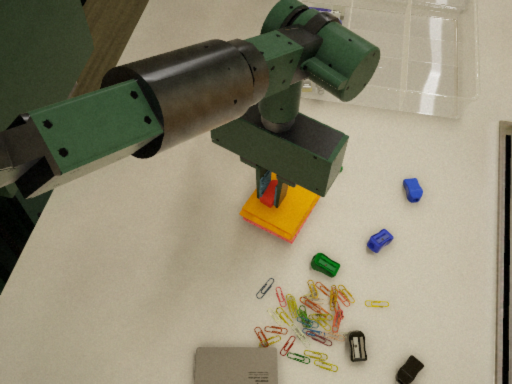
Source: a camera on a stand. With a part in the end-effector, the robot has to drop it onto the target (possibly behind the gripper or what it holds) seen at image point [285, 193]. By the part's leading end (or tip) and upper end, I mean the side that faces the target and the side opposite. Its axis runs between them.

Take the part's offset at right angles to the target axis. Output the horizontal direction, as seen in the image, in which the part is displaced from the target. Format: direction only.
left

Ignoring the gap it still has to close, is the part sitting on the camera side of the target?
Yes

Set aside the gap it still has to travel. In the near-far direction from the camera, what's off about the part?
It's too near the camera.

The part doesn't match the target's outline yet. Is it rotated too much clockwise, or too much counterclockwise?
It's rotated too much clockwise.

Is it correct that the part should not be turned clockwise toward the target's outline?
Yes

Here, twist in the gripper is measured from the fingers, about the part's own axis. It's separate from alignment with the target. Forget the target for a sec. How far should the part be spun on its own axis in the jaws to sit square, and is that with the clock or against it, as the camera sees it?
6 degrees against the clock

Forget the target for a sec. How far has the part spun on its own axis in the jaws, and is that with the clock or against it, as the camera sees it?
6 degrees with the clock
